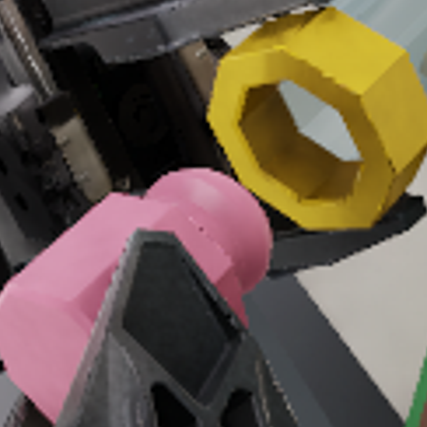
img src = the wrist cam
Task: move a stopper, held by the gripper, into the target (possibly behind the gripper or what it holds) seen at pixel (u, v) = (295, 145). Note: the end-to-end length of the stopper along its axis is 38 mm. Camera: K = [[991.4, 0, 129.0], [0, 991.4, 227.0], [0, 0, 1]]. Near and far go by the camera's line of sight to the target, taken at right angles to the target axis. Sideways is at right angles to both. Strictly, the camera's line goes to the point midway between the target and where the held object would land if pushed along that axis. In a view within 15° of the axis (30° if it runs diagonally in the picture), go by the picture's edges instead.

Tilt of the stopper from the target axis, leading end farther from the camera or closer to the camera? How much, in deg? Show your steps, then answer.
If it were straight, the stopper would be seen about 57° from end-on
It's seen about 50° from end-on
Its tail end leans 57 - 50 = 7° closer to the camera, so its leading end points farther from the camera
Answer: 7 degrees farther
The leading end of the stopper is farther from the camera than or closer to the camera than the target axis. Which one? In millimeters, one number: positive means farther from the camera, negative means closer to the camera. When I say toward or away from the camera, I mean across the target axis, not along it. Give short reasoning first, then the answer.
Leading end at x=220, y=219, target at x=295, y=145
Gap along the axis ≈ 22.0 mm
Pushed straight in, it lands at x=300, y=141
Its miss has a component of 6.3 px closer to the camera
Scale that way ≈ 3.88 px/mm
Offset = 6.3 / 3.88 = 1.6 mm
Answer: -1.6
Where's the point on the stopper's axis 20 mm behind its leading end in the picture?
x=143, y=295
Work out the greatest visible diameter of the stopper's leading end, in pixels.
128
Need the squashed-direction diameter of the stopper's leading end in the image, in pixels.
82
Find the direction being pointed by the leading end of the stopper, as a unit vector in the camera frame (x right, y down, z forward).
[0.60, -0.55, 0.58]
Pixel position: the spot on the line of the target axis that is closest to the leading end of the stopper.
x=215, y=222
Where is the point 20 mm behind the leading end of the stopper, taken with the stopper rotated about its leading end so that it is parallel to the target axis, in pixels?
x=137, y=299
